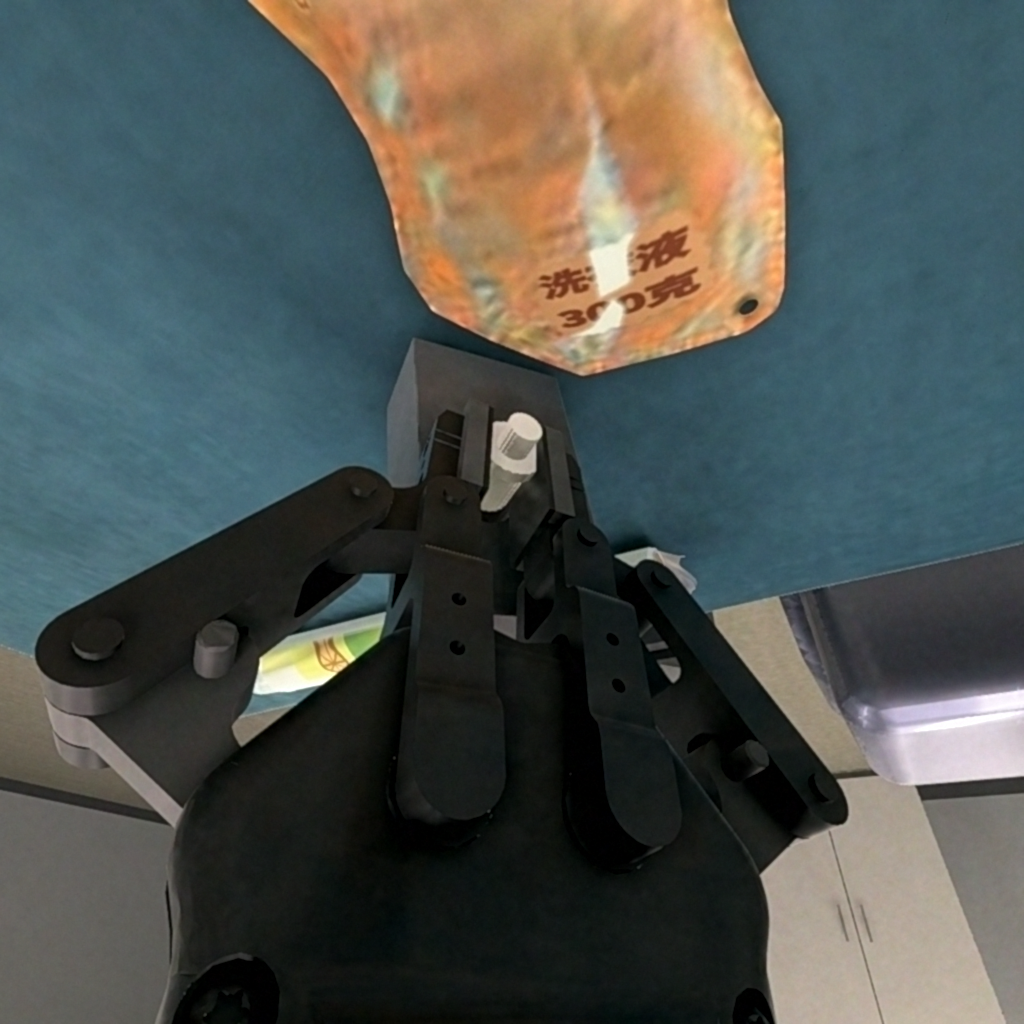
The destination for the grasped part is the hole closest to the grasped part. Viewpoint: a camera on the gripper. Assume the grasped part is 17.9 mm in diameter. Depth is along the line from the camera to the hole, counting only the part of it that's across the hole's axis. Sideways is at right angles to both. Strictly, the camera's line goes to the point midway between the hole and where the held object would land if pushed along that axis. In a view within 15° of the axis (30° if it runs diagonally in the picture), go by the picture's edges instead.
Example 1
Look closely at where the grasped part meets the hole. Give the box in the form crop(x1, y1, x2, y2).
crop(380, 400, 550, 570)
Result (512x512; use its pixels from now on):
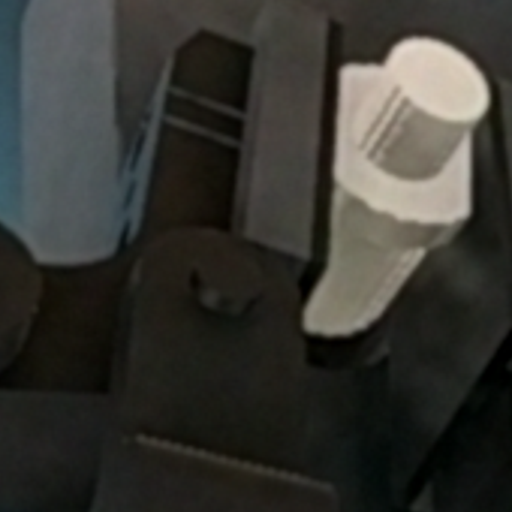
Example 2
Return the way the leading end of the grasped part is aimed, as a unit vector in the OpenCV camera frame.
[-0.42, 0.56, 0.72]
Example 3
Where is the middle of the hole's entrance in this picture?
[314, 289]
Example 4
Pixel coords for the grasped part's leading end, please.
[311, 274]
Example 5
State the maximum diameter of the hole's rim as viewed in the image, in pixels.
193 px
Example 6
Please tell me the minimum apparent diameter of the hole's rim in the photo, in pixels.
138 px
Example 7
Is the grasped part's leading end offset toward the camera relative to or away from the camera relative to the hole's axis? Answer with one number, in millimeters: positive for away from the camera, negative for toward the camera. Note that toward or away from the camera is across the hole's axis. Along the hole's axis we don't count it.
-1.6
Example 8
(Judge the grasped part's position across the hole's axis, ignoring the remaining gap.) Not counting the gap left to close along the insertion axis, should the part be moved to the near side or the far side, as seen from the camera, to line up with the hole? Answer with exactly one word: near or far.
far
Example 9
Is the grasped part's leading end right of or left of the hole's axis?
Left
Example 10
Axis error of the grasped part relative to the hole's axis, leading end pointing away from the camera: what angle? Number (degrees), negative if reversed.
0.4
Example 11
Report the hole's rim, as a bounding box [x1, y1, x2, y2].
[223, 213, 402, 370]
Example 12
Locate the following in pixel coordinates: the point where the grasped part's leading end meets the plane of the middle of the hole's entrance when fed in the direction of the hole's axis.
[298, 294]
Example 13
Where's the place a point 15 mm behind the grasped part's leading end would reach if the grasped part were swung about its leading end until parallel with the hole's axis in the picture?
[376, 175]
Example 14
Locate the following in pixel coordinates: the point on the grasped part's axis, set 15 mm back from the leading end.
[376, 176]
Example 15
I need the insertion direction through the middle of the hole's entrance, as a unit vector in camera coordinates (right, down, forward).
[-0.42, 0.56, 0.71]
